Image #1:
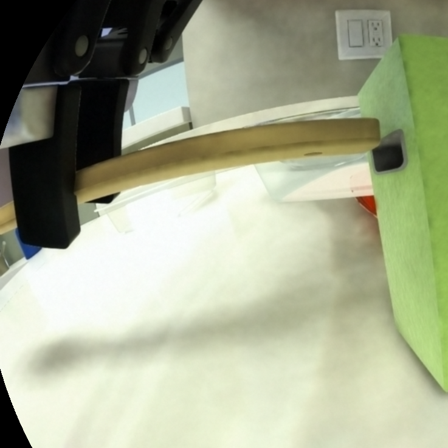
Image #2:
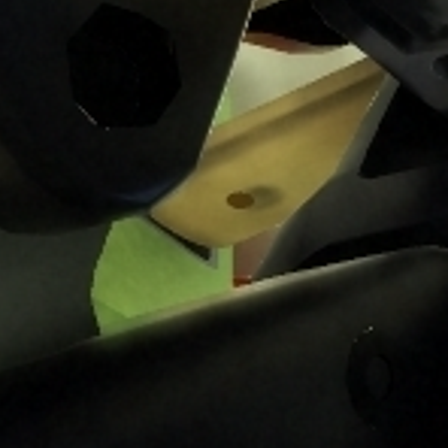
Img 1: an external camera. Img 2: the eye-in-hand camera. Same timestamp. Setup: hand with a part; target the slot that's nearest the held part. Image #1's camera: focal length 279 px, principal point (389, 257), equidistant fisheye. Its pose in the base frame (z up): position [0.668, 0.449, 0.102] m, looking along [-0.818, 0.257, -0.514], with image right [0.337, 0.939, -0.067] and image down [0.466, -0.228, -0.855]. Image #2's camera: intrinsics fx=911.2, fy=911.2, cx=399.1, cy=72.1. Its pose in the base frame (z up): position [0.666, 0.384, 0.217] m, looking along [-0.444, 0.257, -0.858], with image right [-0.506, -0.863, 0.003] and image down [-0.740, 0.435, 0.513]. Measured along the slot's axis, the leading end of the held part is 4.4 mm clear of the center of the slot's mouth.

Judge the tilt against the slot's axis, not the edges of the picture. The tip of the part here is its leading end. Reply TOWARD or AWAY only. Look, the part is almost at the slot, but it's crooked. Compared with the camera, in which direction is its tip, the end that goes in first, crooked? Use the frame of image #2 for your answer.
AWAY
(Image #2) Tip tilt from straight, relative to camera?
6° away from the camera.
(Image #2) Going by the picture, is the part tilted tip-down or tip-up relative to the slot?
tip-up
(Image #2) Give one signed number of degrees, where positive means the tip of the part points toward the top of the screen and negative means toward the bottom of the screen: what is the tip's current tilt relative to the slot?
2
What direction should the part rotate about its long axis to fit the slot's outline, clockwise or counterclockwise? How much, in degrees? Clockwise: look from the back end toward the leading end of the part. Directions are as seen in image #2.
0°
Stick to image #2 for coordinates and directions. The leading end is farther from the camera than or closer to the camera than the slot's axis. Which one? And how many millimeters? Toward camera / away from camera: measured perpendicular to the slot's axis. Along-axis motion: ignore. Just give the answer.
6.3 mm closer
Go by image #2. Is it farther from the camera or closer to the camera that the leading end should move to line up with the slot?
farther
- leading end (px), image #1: (371, 138)
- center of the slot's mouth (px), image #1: (385, 155)
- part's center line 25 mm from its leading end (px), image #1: (271, 144)
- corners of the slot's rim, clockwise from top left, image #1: (371, 147), (399, 131), (404, 166), (375, 173)
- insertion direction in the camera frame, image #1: [0.94, -0.23, 0.26]
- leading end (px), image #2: (169, 213)
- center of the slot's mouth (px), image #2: (166, 213)
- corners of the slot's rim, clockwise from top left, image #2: (119, 159), (210, 227), (210, 264), (115, 197)
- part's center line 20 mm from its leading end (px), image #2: (260, 171)
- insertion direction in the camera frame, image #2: [-0.86, 0.44, 0.26]
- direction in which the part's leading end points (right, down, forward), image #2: [-0.84, 0.40, 0.36]
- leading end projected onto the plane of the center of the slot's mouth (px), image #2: (149, 223)
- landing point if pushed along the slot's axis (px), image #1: (387, 136)
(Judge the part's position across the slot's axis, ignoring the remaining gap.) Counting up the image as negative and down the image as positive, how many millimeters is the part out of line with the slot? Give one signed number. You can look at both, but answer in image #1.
-5.1 mm
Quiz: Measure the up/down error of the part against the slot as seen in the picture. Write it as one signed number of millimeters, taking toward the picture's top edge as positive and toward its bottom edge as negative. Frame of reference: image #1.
+5.1 mm
